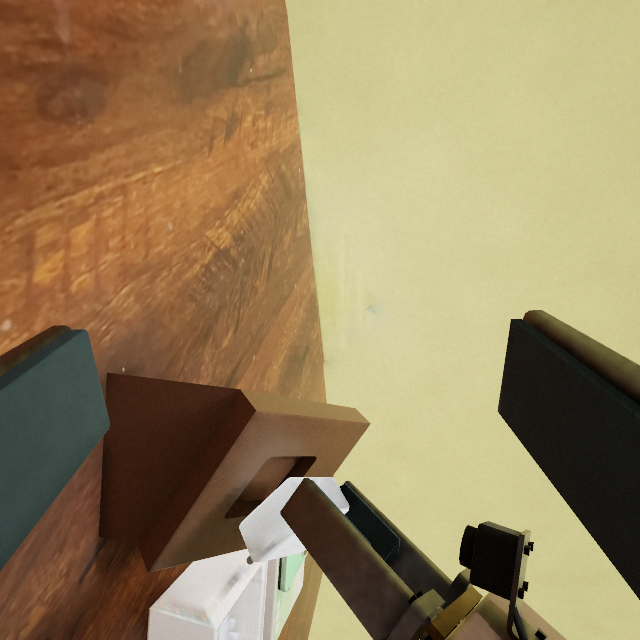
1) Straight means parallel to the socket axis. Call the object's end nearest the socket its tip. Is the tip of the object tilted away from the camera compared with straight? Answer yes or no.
no
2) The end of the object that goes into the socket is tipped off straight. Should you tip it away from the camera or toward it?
away
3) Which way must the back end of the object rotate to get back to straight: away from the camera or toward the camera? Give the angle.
Toward the camera, 4°
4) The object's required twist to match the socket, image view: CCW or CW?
CCW
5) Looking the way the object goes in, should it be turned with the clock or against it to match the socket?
Against it
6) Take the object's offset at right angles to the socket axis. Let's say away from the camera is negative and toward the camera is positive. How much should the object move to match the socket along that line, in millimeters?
-5 mm
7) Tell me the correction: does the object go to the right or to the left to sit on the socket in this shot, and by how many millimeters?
To the left, 2 millimeters
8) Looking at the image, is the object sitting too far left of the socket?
No
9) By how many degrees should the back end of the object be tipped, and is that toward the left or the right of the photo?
7°, toward the right.
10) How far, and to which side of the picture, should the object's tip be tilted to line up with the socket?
7° to the left
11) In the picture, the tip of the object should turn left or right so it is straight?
left
